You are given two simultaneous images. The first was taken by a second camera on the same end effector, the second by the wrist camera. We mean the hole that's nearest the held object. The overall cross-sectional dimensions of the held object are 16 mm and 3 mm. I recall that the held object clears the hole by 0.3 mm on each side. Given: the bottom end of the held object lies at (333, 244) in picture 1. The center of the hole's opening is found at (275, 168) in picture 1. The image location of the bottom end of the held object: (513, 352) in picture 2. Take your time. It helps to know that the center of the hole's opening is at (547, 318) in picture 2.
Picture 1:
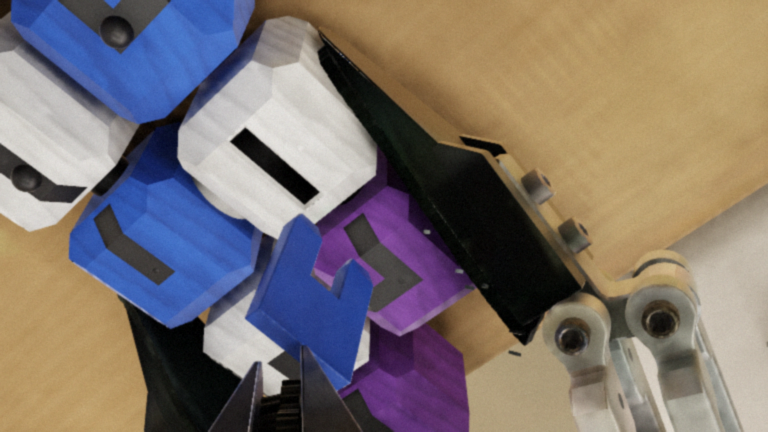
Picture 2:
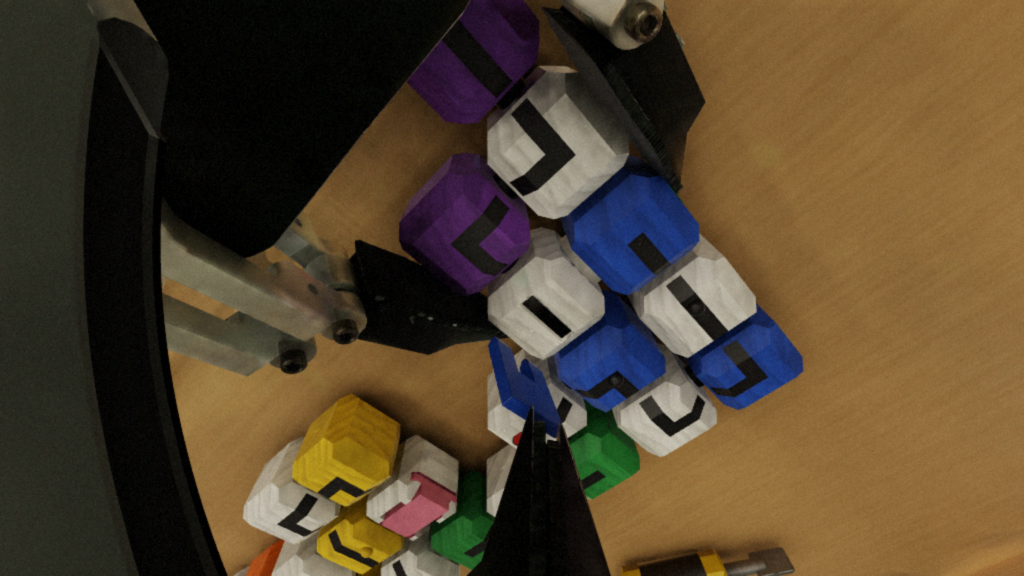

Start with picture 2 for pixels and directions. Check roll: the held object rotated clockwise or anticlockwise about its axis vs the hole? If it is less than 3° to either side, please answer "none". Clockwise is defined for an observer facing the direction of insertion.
none
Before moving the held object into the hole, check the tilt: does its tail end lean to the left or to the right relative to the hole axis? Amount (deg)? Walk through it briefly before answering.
Leading end at (513, 352)
20 mm back along its center line: (532, 410)
If it were straight, that would be at (518, 413)
The difference has a component of 13.7 px to the right
At about 4.92 px/mm, that's 13.7 / 4.92 = 2.8 mm
Its tail end leans asin(2.8 / 20) = 8° that way, so its leading end points to the left
Final answer: Right, 8°
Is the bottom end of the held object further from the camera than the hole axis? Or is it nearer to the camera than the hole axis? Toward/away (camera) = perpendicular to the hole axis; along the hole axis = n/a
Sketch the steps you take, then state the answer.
Picture 2: leading end at (513, 352), hole at (547, 318)
Picture 1: leading end at (333, 244), hole at (275, 168)
Let g be the gap along the axis, d the offset away from picture 2's camera, and s the offset to the right in picture 2
s ≈ -10.1 mm
In picture 2 it looks 6.3 mm out along the axis: 0.57 g + 0.82 d + 0.06 s = 6.3
In picture 1 it looks 8.9 mm out along the axis: 0.52 g - 0.78 d + 0.34 s = 8.9
Solving: g = 17.8 mm, d = -3.9 mm
Final answer: Nearer
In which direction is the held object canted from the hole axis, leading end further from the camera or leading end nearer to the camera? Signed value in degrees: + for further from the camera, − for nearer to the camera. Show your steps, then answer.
Leading end at (513, 352)
20 mm back along its center line: (532, 410)
If it were straight, that would be at (518, 413)
The difference has a component of 0.3 px nearer to the camera
At about 3.57 px/mm, that's 0.3 / 3.57 = 0.1 mm
Its tail end leans asin(0.1 / 20) = 0° that way
Final answer: 0
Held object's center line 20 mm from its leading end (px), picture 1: (302, 339)
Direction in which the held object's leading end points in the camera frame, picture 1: [0.14, -0.57, 0.81]
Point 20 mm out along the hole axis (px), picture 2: (557, 364)
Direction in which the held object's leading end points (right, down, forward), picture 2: [-0.19, -0.47, 0.86]
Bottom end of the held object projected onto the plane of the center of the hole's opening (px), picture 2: (509, 312)
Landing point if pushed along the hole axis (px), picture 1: (339, 181)
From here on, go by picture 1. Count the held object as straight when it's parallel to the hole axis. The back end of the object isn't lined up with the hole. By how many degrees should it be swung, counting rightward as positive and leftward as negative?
+8°
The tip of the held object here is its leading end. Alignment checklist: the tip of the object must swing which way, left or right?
left
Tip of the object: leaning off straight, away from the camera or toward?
Toward
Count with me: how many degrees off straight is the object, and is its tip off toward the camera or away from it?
3 degrees, toward the camera.
